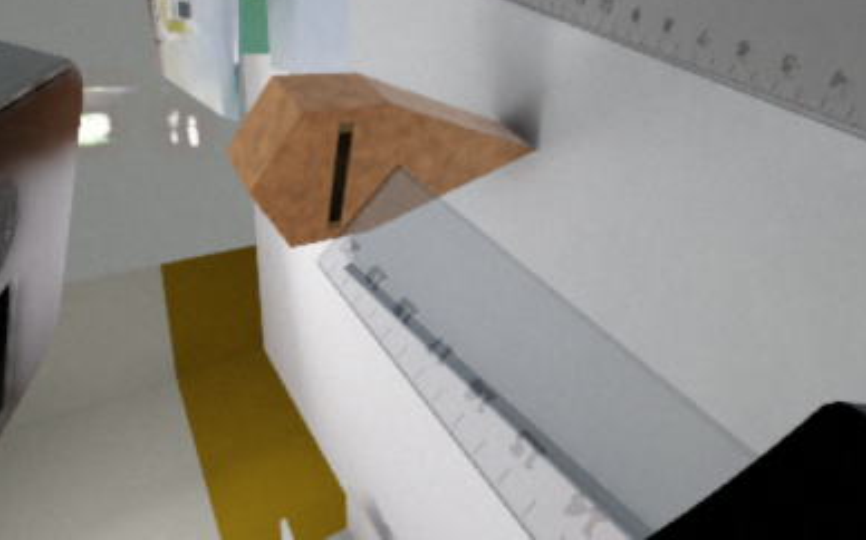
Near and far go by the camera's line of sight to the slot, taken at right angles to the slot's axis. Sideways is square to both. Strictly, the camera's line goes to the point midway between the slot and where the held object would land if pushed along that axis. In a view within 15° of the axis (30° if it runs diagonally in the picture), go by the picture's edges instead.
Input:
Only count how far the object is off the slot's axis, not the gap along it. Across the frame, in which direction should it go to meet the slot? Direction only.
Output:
right

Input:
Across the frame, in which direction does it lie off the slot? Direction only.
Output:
left

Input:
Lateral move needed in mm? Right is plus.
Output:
1 mm

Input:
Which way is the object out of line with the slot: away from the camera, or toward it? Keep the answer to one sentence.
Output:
It is out of line toward the camera.

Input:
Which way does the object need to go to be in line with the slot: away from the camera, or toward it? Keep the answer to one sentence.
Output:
It needs to go away from the camera.

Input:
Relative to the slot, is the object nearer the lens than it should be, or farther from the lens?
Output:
Nearer

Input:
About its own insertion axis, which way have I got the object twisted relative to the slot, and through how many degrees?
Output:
Clockwise, through 41 degrees.

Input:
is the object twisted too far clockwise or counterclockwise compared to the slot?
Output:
clockwise

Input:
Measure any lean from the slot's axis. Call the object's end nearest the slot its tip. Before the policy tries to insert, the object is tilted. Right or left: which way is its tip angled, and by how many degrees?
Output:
Left, 6 degrees

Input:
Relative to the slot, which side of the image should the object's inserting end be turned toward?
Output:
Right
